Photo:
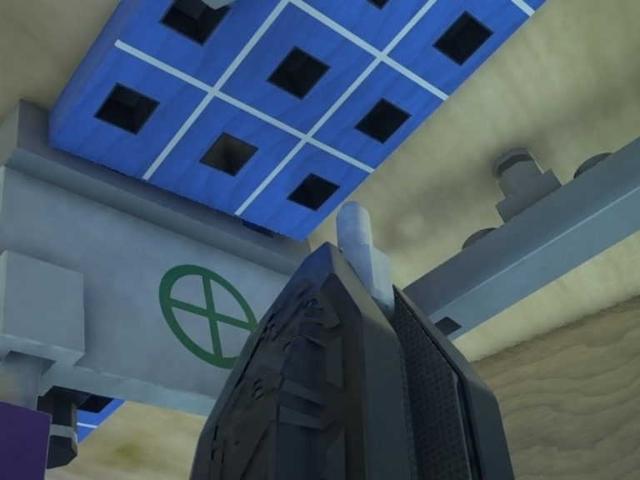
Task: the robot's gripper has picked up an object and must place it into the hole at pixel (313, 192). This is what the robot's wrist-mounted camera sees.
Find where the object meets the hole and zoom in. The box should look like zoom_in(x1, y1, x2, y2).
zoom_in(180, 0, 460, 280)
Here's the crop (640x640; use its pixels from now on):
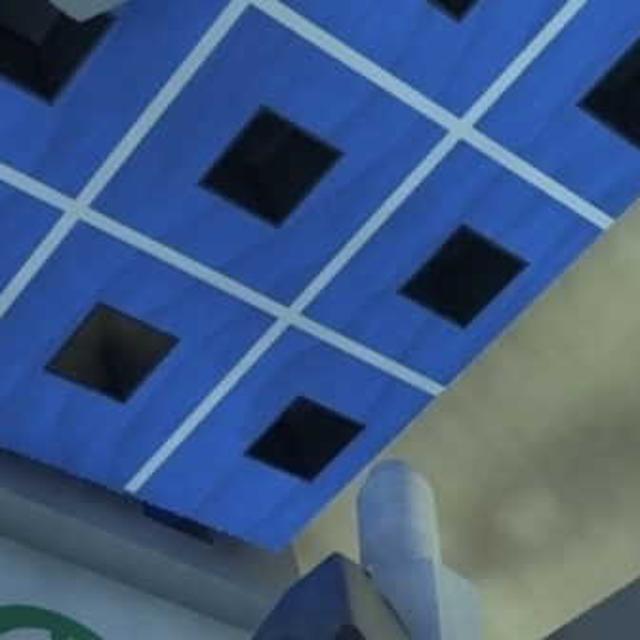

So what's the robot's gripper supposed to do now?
Swing the object's tail end 10° right and 9° farther from the camera, pivoting on its leading end. Shift the object 6.3 mm left and 7.8 mm farther from the camera. Then slide it straight in.
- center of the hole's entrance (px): (304, 440)
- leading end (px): (392, 476)
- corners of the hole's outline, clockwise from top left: (299, 398), (362, 427), (309, 480), (246, 453)
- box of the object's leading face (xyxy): [361, 452, 423, 499]
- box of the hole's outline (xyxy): [246, 398, 362, 480]
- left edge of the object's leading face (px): (362, 483)
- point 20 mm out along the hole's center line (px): (355, 602)
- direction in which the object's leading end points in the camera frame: [-0.03, -0.68, 0.73]
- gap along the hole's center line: 14.6 mm
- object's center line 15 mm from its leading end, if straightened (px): (441, 612)
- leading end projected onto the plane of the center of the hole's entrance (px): (351, 361)
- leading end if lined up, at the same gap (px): (341, 555)
